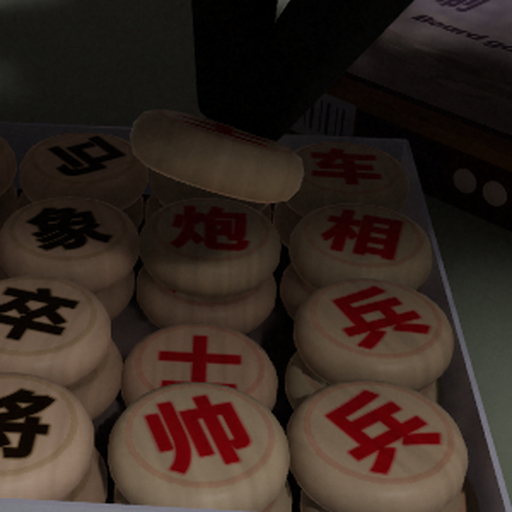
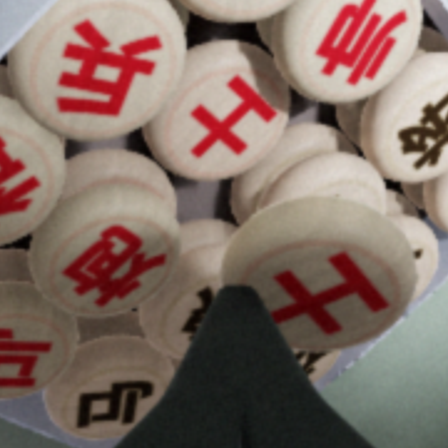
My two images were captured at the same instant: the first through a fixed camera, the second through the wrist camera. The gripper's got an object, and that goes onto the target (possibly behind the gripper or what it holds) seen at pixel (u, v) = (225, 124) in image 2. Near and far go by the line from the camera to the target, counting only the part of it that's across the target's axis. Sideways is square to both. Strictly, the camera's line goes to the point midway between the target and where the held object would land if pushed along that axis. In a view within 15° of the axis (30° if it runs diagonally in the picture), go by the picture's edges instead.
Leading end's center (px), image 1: [208, 181]
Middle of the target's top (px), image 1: [200, 363]
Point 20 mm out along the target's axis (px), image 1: [205, 265]
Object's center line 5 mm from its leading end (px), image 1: [218, 149]
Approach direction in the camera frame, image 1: [-0.02, 0.83, 0.56]
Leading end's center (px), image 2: [318, 256]
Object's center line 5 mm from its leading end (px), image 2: [318, 282]
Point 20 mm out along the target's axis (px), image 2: [274, 192]
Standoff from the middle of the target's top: 35.3 mm
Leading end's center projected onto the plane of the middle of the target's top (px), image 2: [225, 125]
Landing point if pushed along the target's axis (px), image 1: [199, 362]
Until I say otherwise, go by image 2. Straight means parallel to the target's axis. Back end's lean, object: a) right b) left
b
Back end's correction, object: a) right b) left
a
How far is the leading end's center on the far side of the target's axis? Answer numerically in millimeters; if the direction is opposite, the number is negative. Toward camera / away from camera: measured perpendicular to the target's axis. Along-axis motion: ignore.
0.2
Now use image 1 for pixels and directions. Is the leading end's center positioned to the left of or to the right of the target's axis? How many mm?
Left, 0.2 mm
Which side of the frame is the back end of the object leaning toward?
Right
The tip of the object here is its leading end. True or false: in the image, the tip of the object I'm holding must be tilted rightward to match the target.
True
